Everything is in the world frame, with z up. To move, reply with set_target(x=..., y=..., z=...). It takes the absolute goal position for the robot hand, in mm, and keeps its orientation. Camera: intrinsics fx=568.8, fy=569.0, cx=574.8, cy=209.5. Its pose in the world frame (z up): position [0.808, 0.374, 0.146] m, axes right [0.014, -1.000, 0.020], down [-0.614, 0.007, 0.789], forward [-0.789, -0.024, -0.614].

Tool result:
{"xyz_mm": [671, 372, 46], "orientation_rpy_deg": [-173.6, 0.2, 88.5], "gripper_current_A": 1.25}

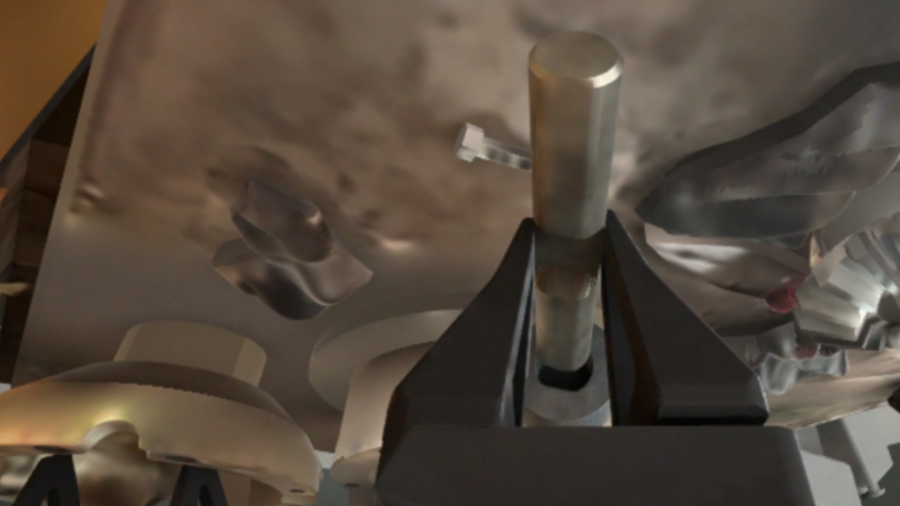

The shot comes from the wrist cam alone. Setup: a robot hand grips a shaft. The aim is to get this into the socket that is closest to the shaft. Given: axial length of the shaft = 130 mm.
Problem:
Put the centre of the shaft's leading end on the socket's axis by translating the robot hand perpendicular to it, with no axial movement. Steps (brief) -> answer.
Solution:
Now at [671, 372, 46]
Move by [0, 0, 2]
x: 671 + 0 = 671
y: 372 + 0 = 372
z: 46 + 2 = 48
Final answer: set_target(x=671, y=372, z=48)

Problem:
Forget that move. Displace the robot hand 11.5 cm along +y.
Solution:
set_target(x=671, y=487, z=46)
